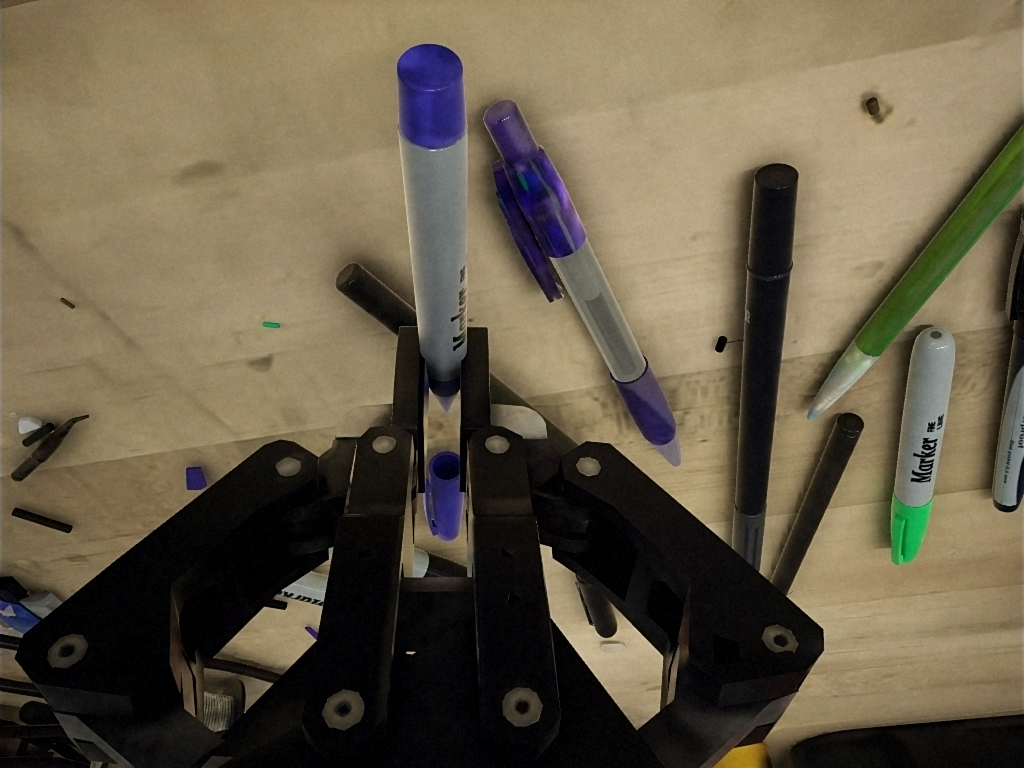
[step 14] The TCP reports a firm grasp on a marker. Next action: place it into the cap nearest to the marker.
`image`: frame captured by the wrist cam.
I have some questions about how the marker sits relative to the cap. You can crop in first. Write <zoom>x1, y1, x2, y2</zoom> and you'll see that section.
<zoom>340, 360, 550, 570</zoom>
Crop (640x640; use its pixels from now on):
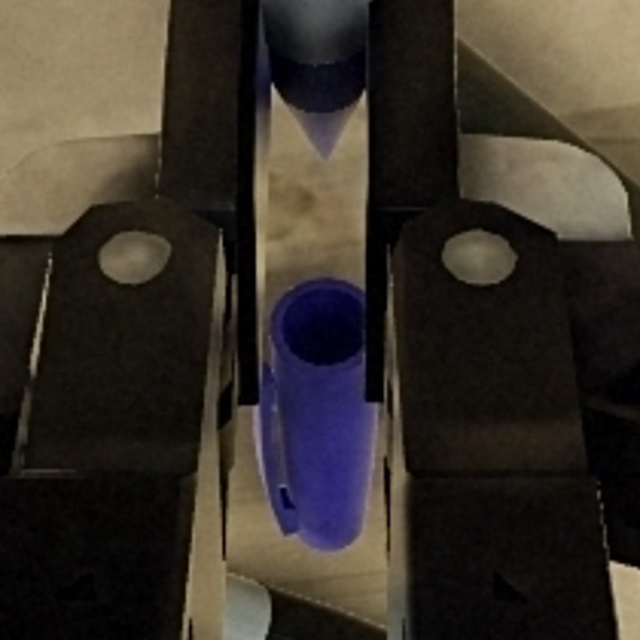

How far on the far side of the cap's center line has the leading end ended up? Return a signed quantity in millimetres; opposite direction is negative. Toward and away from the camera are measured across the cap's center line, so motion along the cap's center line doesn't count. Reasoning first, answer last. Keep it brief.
Leading end at (325, 157), cap at (325, 326)
Gap along the axis ≈ 35.4 mm
Pushed straight in, it lands at (328, 341)
Its miss has a component of 15.4 px to the near side
Scale that way ≈ 8.32 px/mm
Offset = 15.4 / 8.32 = 1.9 mm
=> -1.9

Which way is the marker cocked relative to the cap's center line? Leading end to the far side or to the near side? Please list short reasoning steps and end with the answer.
If it were straight, the marker would be seen about 33° from end-on
It's seen about 23° from end-on
Its tail end leans 33 - 23 = 10° to the near side, so its leading end points to the far side
=> far side
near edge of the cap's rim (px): (326, 365)
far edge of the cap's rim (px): (324, 287)
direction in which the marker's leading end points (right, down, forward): [-0.06, 0.42, 0.90]
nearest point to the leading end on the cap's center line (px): (321, 141)
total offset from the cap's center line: 1.9 mm
